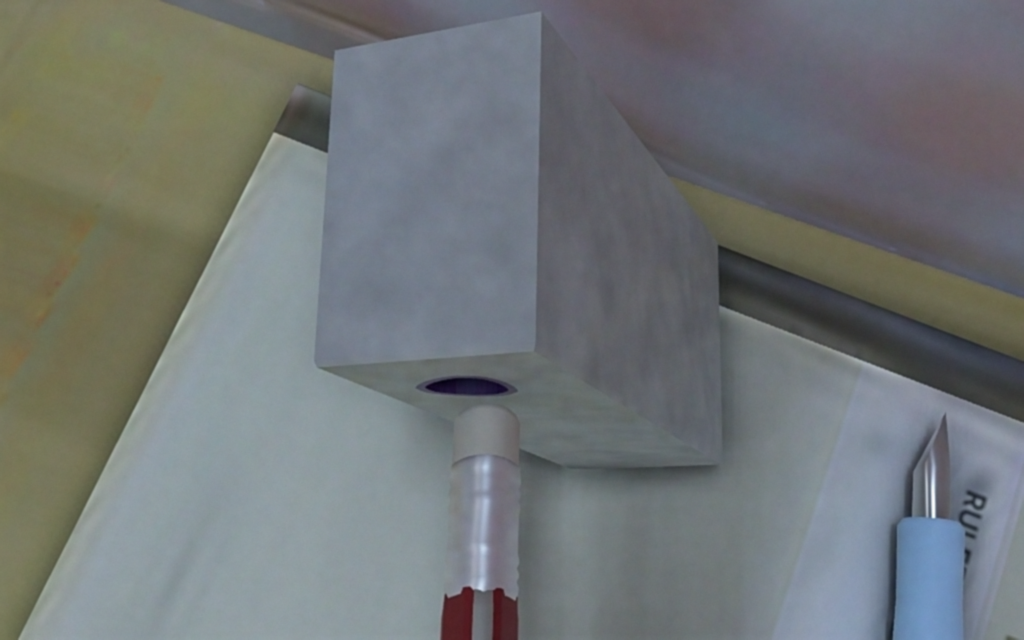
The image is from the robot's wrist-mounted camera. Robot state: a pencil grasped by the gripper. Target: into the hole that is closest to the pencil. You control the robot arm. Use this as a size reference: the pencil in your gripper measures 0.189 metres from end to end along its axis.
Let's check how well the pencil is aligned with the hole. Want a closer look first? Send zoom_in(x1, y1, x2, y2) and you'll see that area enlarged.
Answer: zoom_in(370, 360, 640, 630)
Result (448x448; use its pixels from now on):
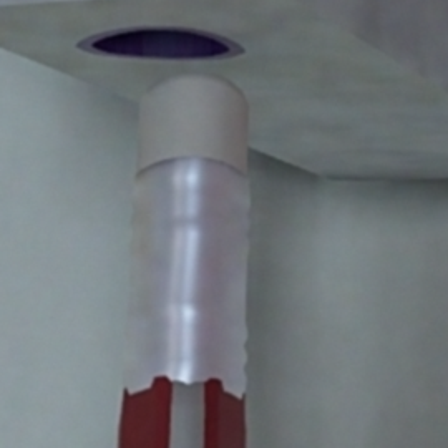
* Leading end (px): [195, 88]
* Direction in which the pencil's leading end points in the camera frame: [0.02, -0.89, 0.45]
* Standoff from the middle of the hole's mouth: 3 mm
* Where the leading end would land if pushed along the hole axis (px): [196, 45]
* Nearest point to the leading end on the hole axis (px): [160, 87]
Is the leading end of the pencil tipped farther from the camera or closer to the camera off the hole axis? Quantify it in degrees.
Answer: 12° farther
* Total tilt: 12°
